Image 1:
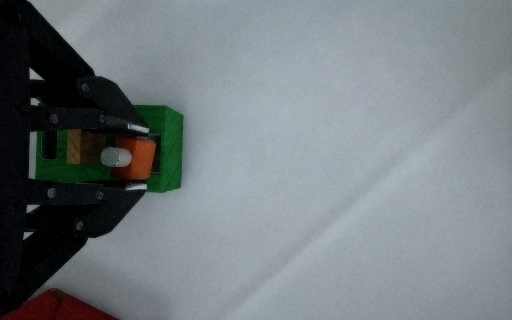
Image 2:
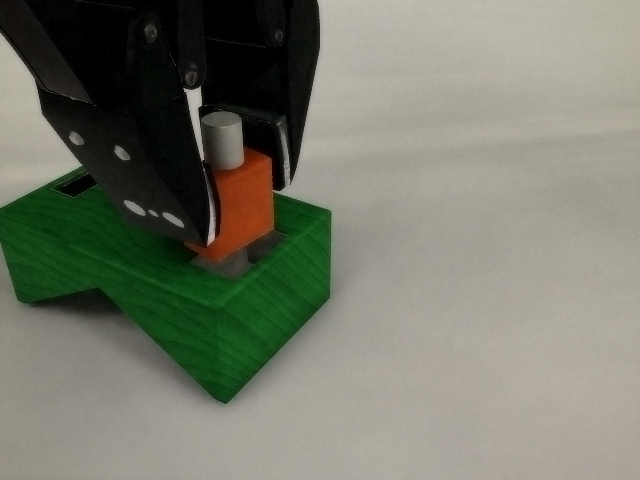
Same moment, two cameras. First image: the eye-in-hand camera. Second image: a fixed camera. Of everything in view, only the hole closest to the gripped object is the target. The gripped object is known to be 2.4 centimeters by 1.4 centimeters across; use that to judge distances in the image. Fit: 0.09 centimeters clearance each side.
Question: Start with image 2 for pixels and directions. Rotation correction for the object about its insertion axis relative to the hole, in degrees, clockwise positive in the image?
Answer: -9.9
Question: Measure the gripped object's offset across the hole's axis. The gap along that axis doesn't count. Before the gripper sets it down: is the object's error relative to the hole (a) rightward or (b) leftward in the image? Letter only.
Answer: b
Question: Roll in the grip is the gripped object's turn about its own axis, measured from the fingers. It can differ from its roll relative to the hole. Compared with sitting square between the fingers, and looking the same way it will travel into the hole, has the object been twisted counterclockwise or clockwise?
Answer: clockwise
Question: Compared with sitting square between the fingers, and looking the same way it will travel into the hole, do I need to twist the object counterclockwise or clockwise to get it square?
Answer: counterclockwise
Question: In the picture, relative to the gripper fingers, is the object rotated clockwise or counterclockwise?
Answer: It's rotated clockwise.
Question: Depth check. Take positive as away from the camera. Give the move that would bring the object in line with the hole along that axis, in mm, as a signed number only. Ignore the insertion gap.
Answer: +2.5
